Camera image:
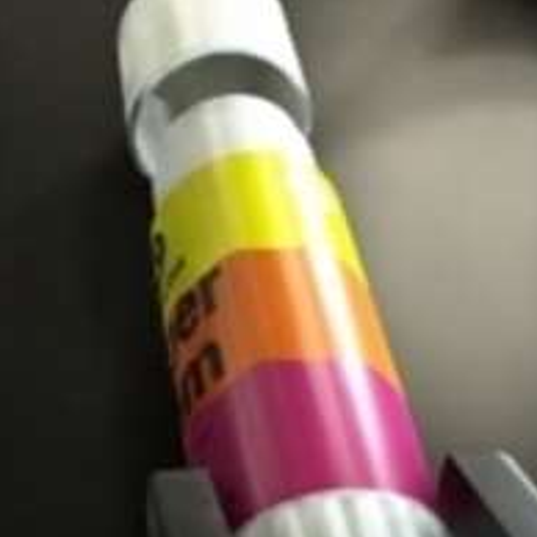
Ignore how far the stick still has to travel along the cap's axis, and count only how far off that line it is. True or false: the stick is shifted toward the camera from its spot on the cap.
False
